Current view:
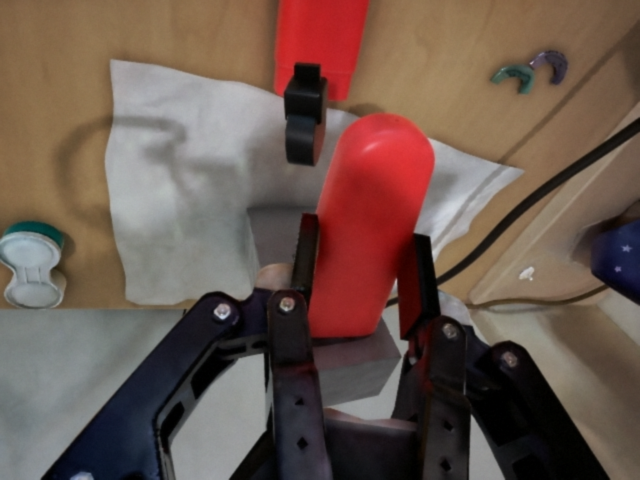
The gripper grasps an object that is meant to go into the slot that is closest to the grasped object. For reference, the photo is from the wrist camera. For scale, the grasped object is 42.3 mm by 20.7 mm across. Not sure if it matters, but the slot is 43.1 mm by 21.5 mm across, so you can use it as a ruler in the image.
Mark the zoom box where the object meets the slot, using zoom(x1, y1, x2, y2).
zoom(230, 130, 540, 440)
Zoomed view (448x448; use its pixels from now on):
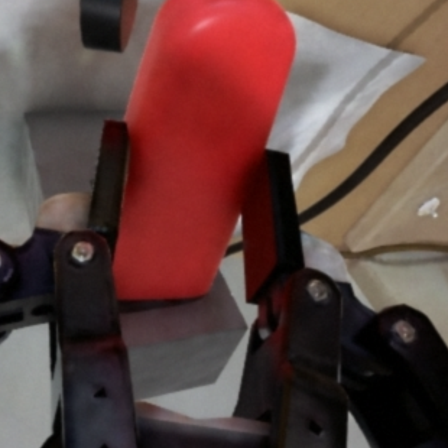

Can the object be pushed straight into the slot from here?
No. Twist the object 7.7 deg counterclockwise, as seen from its rear end. Then slide it straight in.

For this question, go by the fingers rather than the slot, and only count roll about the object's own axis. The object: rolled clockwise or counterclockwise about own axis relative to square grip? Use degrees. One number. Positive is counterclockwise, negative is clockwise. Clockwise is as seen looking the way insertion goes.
12.4

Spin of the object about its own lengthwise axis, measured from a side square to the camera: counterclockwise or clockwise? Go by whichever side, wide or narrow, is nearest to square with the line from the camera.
Counterclockwise
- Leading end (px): [150, 274]
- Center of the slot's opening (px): [148, 283]
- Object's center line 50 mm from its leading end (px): [182, 169]
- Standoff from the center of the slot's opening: 4.8 mm
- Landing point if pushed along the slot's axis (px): [147, 282]
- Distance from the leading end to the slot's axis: 0.2 mm
